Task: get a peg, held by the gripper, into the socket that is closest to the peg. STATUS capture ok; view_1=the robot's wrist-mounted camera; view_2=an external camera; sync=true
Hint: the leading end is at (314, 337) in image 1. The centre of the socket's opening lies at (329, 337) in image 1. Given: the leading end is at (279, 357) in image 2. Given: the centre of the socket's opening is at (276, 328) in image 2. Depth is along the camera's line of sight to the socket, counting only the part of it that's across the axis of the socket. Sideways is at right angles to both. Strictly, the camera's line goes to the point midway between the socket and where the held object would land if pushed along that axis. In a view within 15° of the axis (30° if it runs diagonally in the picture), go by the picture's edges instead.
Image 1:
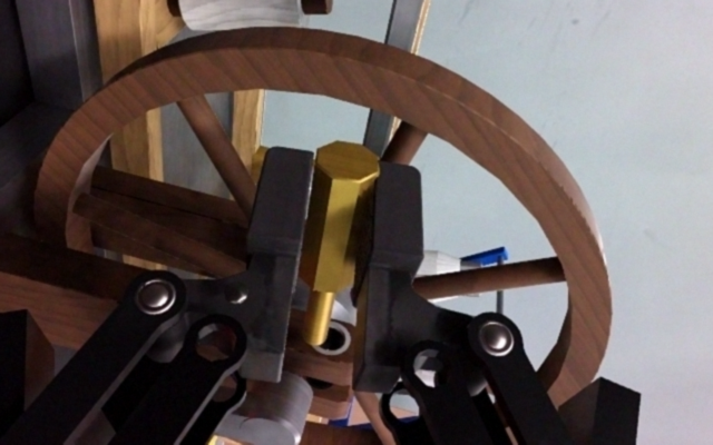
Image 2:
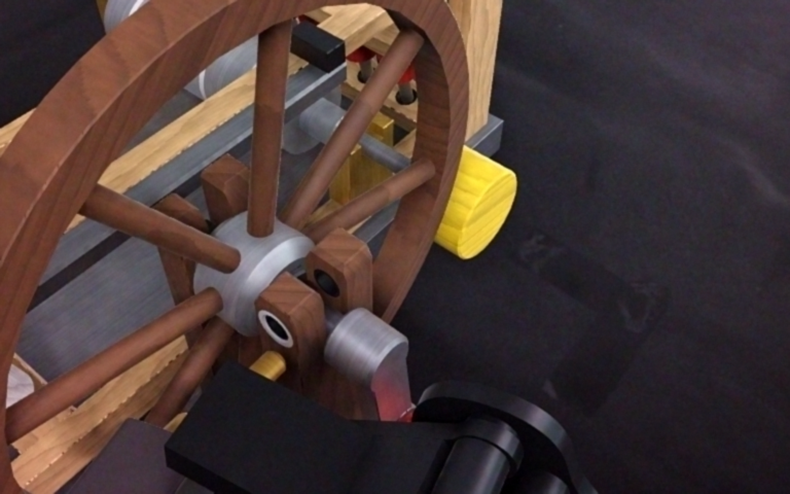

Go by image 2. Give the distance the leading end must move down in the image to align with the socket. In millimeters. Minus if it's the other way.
-4.4

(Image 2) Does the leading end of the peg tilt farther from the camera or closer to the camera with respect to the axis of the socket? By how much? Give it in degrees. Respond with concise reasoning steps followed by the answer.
Leading end at (279, 357)
10 mm back along its center line: (241, 394)
If it were straight, that would be at (240, 394)
The difference has a component of 0.5 px closer to the camera
At about 1.44 px/mm, that's 0.5 / 1.44 = 0.3 mm
Its tail end leans asin(0.3 / 10) = 2° that way, so its leading end points farther from the camera
Answer: Farther, 2 degrees

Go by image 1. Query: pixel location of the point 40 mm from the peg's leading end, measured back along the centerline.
(342, 189)

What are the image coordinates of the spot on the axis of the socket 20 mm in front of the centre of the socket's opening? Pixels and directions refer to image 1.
(341, 272)

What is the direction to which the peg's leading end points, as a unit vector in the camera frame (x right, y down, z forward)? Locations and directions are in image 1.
[-0.16, 0.73, 0.67]

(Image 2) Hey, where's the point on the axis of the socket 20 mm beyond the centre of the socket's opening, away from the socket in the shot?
(196, 401)

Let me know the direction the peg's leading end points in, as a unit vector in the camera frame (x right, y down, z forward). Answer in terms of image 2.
[0.62, -0.60, 0.51]

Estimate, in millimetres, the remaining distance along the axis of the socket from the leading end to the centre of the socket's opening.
3.2 mm

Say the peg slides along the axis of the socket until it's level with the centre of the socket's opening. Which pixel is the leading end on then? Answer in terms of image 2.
(290, 346)

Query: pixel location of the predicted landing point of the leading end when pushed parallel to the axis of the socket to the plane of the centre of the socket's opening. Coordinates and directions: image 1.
(312, 347)

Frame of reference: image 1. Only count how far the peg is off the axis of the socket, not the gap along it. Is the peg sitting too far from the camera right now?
No

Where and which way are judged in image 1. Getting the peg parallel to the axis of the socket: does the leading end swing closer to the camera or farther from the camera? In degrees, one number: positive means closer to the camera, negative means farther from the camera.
2

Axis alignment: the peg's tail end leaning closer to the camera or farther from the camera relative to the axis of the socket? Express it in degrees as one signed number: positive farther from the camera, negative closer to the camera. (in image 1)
-2
